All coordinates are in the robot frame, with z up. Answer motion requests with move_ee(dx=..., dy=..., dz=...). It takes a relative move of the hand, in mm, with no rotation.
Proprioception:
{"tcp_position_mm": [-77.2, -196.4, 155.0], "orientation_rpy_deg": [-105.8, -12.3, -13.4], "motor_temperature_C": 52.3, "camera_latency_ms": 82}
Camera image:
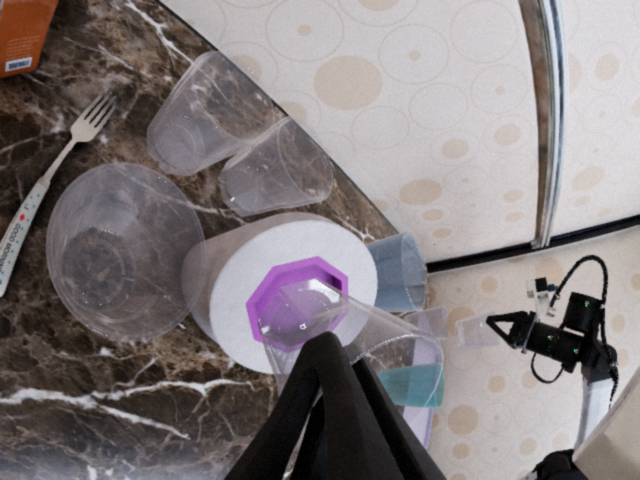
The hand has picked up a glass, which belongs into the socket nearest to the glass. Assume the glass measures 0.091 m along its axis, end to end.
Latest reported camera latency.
82 ms
